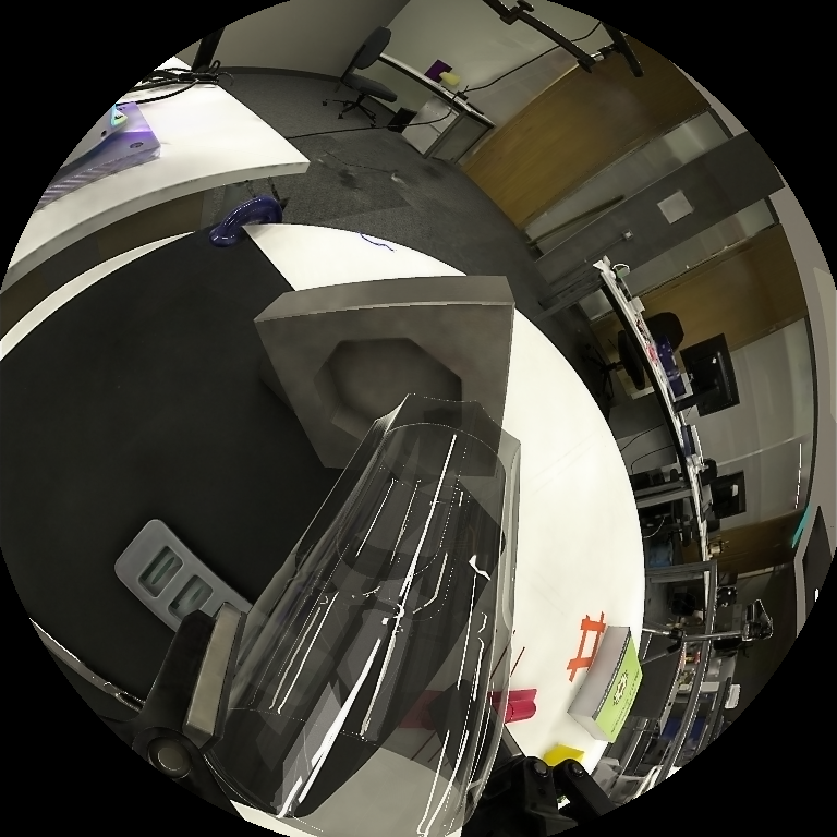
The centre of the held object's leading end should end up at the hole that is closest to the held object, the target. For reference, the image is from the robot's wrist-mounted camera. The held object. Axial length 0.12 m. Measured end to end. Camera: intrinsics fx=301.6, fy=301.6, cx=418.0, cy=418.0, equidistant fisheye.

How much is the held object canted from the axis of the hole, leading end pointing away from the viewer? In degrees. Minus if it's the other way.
-1
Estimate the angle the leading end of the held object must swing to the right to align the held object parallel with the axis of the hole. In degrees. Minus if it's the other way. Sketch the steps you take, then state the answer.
Leading end at (446, 448)
50 mm back along its center line: (407, 569)
If it were straight, that would be at (432, 573)
The difference has a component of 25.5 px to the left
At about 3.23 px/mm, that's 25.5 / 3.23 = 7.9 mm
Its tail end leans asin(7.9 / 50) = 9° that way, so its leading end points to the right
Final answer: -9
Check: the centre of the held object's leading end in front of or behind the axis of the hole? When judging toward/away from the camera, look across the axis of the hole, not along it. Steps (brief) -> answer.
Leading end at (446, 448), hole at (387, 402)
Gap along the axis ≈ 14.9 mm
Pushed straight in, it lands at (448, 421)
Its miss has a component of 7.4 px away from the viewer
Scale that way ≈ 1.67 px/mm
Offset = 7.4 / 1.67 = 4.4 mm
Final answer: Behind
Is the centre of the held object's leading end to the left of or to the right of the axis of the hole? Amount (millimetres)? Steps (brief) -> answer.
Leading end at (446, 448), hole at (387, 402)
Gap along the axis ≈ 14.9 mm
Pushed straight in, it lands at (448, 421)
Its miss has a component of 64.4 px to the right
Scale that way ≈ 2.37 px/mm
Offset = 64.4 / 2.37 = 27.2 mm
Final answer: Right, 27.2 mm
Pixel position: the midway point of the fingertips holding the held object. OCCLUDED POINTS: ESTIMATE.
(349, 654)
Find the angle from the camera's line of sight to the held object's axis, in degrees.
52°
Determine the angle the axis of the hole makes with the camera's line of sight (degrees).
45°
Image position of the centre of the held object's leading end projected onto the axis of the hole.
(379, 428)
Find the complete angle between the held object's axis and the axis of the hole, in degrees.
9°
